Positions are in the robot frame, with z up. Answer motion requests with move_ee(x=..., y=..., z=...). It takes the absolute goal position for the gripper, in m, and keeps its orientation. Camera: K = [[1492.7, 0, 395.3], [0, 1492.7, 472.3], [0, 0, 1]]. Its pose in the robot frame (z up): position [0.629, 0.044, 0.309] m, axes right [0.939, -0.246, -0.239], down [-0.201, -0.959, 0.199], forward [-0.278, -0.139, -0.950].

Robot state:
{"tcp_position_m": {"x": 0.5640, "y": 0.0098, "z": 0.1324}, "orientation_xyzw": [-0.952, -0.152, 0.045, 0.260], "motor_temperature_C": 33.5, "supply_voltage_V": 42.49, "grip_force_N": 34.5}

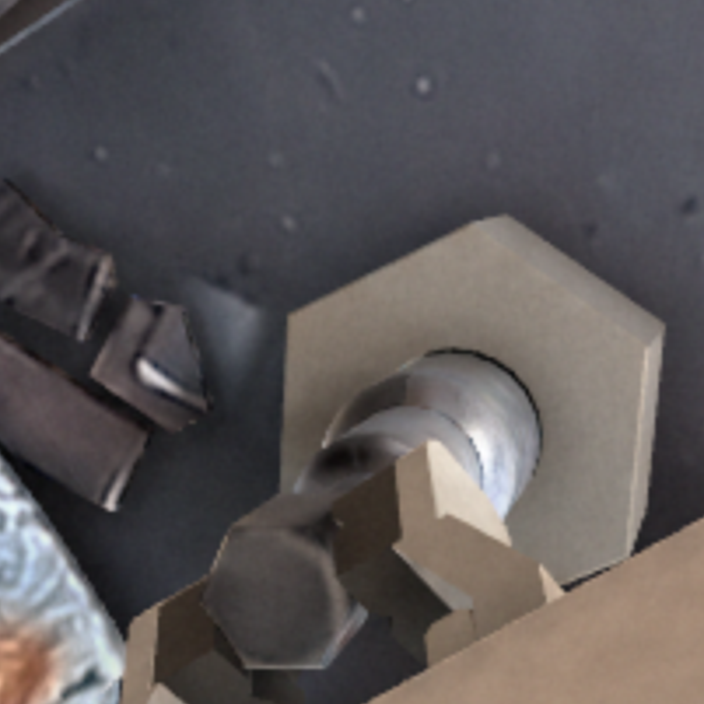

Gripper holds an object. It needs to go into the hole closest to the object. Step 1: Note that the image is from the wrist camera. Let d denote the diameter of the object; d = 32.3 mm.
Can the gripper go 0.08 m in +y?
move_ee(x=0.5640, y=0.0898, z=0.1324)
